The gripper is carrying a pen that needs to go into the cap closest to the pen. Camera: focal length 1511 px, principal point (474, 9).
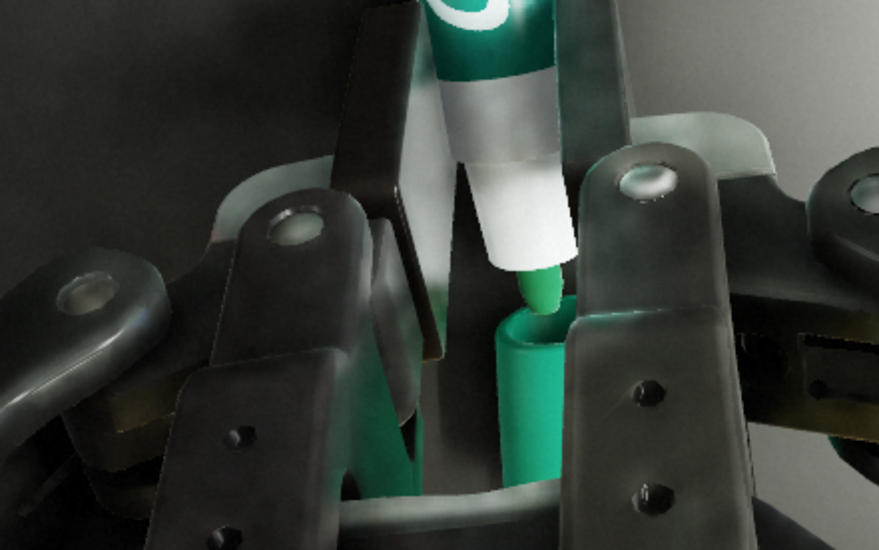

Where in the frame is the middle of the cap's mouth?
(561, 321)

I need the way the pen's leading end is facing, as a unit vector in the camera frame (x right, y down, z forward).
[0.16, 0.97, 0.16]

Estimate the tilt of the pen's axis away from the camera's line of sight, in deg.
69

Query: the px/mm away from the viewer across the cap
3.2

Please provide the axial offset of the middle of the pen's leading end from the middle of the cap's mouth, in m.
0.002

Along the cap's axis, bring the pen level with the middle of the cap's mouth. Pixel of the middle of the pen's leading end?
(548, 328)

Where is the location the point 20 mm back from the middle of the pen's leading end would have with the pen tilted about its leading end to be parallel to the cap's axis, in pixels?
(518, 150)

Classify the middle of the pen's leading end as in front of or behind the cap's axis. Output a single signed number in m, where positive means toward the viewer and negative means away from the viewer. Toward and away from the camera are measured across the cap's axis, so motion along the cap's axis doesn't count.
0.002

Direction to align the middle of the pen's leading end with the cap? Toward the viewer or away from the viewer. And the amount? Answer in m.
0.002 m away

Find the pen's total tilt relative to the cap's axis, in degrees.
1
